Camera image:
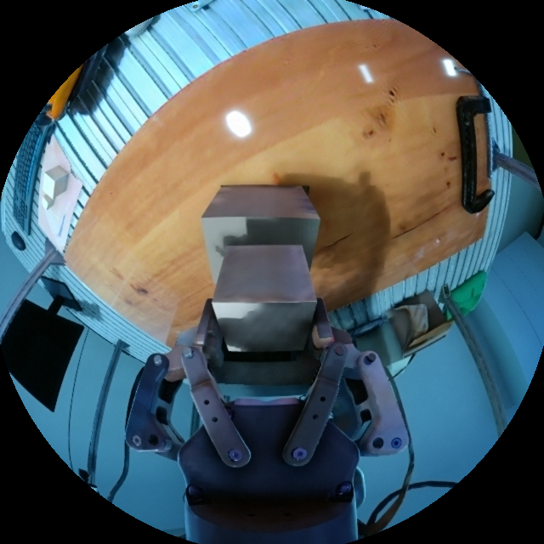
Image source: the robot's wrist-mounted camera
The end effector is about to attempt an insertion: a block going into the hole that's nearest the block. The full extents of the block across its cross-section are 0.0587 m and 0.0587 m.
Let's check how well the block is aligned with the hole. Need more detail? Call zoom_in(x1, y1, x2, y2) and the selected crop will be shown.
zoom_in(170, 230, 330, 390)
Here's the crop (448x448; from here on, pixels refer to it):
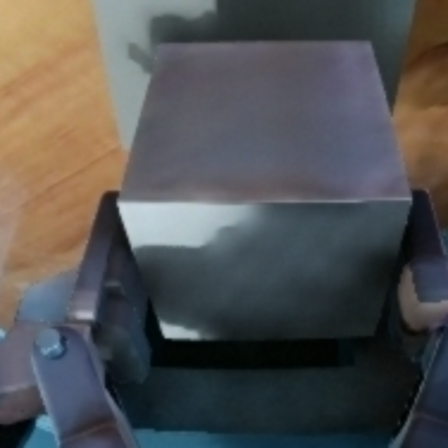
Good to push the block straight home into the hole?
Not yet. Shift the block 7.6 mm left and 6.3 mm towards the camera. Then guide it straight in.
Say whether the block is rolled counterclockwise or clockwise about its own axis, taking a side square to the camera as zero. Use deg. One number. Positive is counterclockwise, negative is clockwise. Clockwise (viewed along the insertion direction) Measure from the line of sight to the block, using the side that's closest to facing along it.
-1
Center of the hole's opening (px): (244, 276)
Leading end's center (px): (268, 255)
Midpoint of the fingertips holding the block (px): (265, 200)
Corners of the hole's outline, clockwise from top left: (157, 199), (336, 198), (355, 365), (133, 365)
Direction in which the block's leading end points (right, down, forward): [-0.01, 0.77, 0.64]
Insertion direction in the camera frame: [-0.01, 0.75, 0.66]
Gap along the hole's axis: 1.3 mm
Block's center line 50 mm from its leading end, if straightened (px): (265, 139)
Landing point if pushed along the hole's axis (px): (268, 258)
